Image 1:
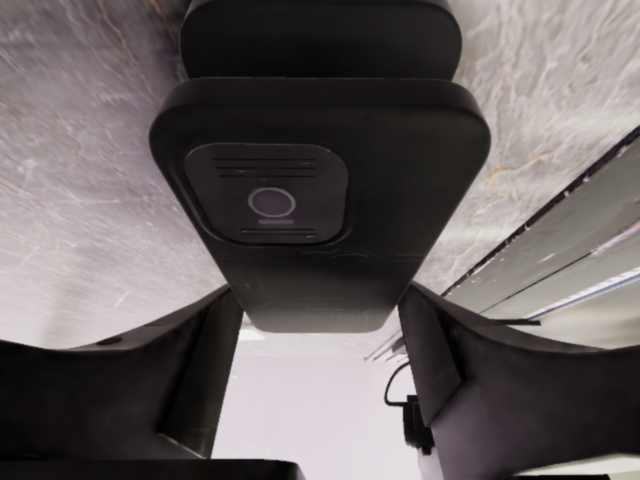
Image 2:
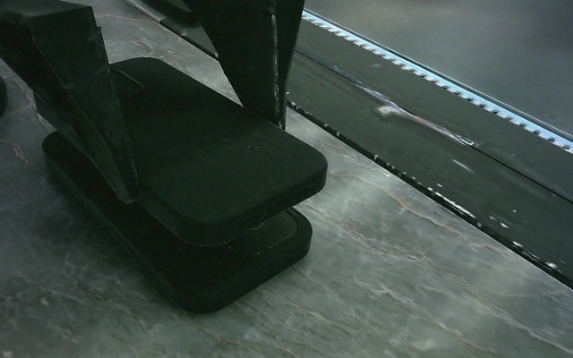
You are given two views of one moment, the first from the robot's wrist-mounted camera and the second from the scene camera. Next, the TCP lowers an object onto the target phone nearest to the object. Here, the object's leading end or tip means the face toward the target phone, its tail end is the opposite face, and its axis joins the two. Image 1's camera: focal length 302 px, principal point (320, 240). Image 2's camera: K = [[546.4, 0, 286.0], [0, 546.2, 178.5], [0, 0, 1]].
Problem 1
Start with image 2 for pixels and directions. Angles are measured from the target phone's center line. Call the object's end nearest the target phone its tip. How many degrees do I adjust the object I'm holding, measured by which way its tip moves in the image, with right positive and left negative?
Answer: -1.7°
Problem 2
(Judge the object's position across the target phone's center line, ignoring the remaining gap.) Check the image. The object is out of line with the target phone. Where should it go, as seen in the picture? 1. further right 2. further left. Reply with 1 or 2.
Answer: 2
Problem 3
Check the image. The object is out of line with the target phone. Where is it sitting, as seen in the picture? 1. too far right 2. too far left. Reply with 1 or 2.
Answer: 1
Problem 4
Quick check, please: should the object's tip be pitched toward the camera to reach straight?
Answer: No
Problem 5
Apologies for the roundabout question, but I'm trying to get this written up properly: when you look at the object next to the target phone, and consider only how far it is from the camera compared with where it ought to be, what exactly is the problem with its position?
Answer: It's too close to the camera
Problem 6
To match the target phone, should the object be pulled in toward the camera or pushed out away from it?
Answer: Pushed out
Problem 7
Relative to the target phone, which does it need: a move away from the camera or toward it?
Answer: away
